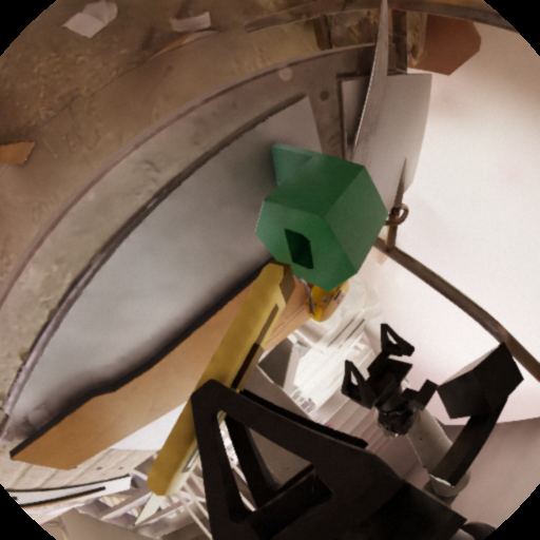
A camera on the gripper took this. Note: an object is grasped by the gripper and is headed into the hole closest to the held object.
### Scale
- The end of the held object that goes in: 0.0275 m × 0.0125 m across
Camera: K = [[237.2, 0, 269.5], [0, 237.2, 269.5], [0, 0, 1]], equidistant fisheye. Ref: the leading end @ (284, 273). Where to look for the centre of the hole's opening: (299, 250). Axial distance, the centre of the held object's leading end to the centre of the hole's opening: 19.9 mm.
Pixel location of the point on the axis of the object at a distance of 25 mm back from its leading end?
(265, 307)
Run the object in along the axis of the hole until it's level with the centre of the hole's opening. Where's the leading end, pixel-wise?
(301, 251)
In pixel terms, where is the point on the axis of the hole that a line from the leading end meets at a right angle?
(282, 272)
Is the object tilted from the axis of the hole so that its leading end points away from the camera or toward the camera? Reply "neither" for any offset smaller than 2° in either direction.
away
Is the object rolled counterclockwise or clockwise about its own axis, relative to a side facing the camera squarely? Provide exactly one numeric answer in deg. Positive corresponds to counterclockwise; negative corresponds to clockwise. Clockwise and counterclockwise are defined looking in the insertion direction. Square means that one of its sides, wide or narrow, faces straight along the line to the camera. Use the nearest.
26
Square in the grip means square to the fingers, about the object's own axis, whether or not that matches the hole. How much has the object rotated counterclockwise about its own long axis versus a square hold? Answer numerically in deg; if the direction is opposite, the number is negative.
0
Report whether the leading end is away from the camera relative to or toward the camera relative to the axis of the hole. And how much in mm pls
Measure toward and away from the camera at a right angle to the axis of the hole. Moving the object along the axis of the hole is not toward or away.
toward, 1.1 mm
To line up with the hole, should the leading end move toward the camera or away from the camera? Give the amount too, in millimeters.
away, 1.1 mm
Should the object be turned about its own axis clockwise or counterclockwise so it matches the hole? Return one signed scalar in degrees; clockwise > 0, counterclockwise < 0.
-1
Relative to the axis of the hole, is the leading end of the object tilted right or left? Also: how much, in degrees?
left, 9°
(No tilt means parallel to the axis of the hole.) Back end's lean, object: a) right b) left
a
